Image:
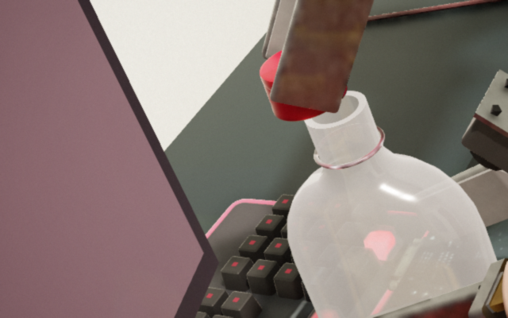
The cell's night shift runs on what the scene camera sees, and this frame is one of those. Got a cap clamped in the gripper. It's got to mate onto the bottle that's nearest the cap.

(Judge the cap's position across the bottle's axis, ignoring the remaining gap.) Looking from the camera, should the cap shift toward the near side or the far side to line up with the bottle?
Near side
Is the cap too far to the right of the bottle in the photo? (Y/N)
N
